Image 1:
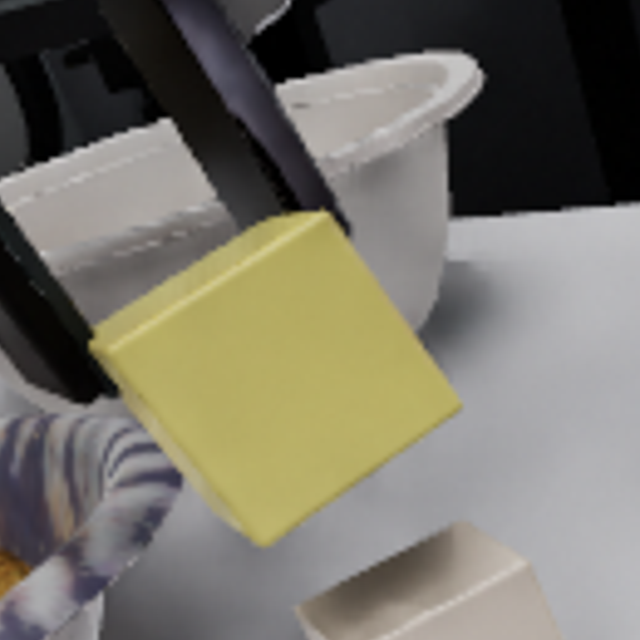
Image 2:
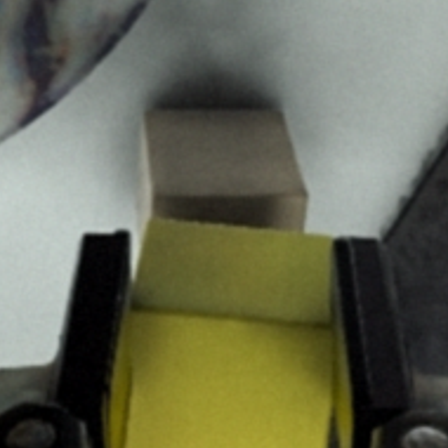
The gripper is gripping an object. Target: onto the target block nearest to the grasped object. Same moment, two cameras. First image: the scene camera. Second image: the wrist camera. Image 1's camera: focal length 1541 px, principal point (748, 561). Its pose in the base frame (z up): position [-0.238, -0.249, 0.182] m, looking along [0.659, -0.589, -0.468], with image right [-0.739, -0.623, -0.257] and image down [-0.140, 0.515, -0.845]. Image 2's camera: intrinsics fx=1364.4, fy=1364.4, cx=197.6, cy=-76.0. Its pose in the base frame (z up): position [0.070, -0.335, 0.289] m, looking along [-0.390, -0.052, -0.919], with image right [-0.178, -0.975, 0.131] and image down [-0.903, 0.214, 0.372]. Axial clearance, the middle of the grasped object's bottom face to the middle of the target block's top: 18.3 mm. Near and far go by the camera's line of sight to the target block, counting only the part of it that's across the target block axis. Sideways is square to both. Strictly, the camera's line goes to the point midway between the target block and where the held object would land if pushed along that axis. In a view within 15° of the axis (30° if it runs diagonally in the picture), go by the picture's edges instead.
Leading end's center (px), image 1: (337, 465)
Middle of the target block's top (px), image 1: (408, 581)
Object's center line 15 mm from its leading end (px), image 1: (267, 365)
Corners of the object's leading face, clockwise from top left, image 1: (216, 518), (398, 391), (469, 407), (264, 552)
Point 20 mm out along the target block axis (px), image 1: (351, 448)
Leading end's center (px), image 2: (231, 309)
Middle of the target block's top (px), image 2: (226, 249)
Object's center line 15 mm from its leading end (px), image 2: (231, 360)
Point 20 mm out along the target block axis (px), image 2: (245, 324)
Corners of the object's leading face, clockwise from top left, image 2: (145, 215), (335, 233), (315, 400), (130, 382)
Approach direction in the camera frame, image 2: [-0.13, -0.37, 0.92]
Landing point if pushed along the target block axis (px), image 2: (215, 241)
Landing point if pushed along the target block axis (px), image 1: (390, 585)

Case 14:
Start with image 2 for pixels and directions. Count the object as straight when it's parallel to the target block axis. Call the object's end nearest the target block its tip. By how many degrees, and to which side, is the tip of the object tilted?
7° to the right

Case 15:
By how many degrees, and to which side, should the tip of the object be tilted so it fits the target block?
7° to the left

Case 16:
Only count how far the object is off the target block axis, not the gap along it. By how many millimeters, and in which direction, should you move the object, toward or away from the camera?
2.1 mm away from the camera

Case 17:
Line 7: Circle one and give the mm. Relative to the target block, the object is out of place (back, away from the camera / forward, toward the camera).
Forward, toward the camera, 2.1 mm

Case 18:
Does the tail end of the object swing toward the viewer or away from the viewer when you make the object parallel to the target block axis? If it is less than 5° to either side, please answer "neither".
Away

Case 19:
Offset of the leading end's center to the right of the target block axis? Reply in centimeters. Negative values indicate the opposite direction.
-0.15

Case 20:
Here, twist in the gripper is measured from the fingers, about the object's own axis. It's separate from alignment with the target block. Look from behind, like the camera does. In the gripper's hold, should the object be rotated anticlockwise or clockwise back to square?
It should be rotated anticlockwise by 6 degrees.

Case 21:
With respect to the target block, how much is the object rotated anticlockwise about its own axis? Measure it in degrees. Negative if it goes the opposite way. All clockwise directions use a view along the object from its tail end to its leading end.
-1

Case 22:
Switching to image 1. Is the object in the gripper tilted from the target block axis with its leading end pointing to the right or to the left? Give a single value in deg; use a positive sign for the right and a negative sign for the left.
11
